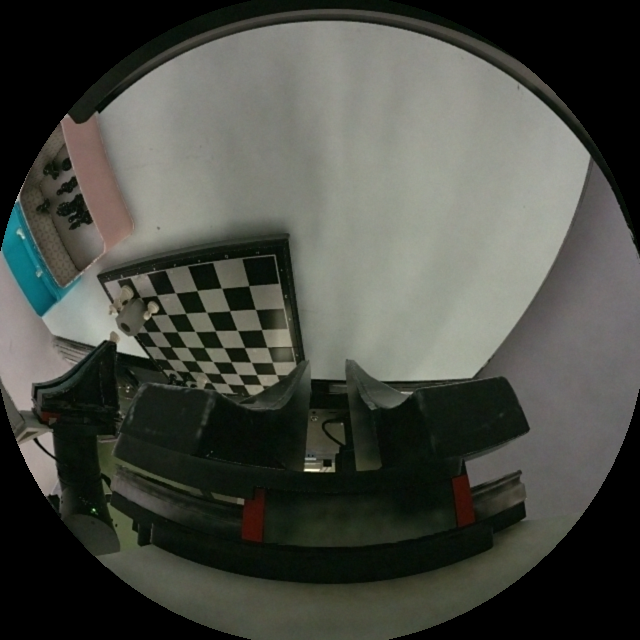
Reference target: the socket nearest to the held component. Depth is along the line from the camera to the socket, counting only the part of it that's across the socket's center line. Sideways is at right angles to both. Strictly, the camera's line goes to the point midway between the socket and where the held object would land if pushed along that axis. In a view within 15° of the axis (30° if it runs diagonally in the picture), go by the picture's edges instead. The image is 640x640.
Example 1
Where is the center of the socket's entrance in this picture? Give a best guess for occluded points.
(125, 327)
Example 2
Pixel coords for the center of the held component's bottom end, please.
(116, 335)
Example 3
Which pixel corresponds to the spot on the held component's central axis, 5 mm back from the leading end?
(113, 338)
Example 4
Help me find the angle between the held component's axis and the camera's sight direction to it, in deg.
70 degrees
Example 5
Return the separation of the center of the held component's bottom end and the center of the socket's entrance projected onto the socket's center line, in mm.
18.1 mm
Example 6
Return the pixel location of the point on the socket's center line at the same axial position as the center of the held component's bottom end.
(118, 337)
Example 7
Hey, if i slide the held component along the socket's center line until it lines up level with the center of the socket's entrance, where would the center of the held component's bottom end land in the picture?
(123, 325)
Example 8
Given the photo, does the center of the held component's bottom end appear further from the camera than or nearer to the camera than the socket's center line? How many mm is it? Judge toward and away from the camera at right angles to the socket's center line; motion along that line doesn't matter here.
Can't tell exactly from this view: probably between 10.0 mm nearer and 2.0 mm further. A closer look or another angle would help.
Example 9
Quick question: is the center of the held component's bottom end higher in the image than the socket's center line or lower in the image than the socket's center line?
higher
